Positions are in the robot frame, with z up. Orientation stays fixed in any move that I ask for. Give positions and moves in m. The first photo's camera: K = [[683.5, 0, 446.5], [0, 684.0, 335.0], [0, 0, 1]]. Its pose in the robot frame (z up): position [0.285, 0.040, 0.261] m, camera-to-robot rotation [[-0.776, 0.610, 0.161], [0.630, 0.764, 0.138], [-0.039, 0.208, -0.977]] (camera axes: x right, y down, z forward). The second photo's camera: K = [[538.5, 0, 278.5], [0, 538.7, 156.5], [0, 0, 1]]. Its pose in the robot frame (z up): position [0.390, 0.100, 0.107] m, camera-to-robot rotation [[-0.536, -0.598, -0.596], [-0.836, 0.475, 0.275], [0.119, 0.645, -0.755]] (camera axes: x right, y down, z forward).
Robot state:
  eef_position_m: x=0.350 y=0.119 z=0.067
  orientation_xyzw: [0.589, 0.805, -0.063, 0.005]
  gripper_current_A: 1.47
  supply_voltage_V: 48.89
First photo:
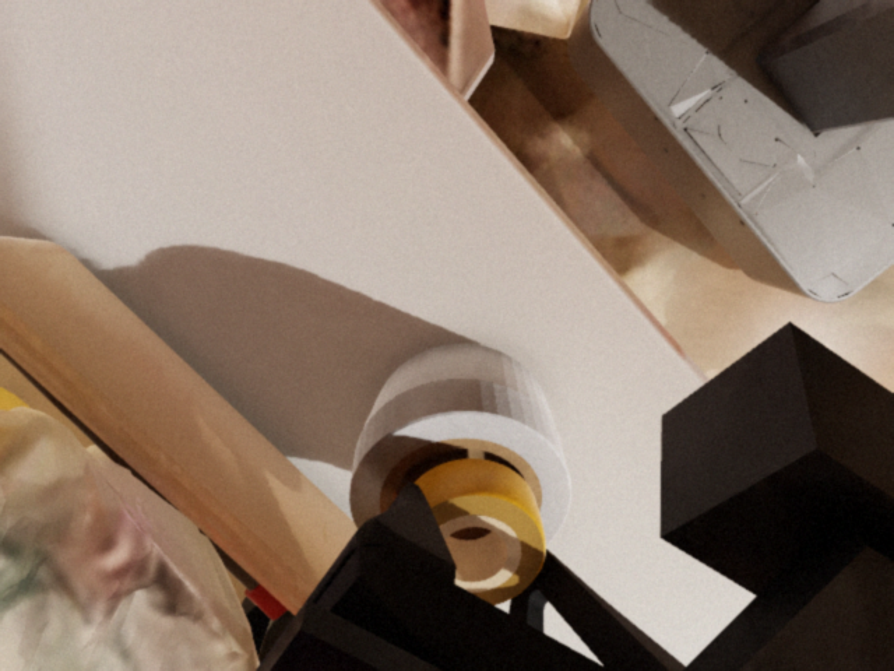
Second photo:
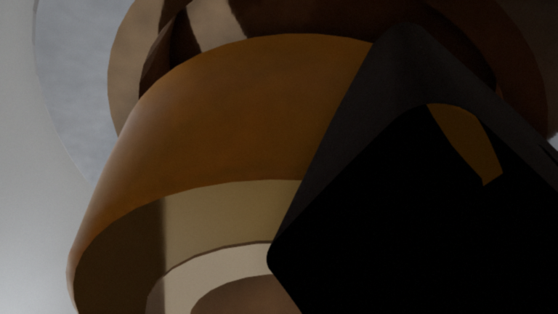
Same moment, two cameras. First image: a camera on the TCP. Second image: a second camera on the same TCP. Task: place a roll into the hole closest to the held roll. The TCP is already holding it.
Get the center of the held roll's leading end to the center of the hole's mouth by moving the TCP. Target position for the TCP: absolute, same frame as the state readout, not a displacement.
x=0.351 y=0.116 z=0.062
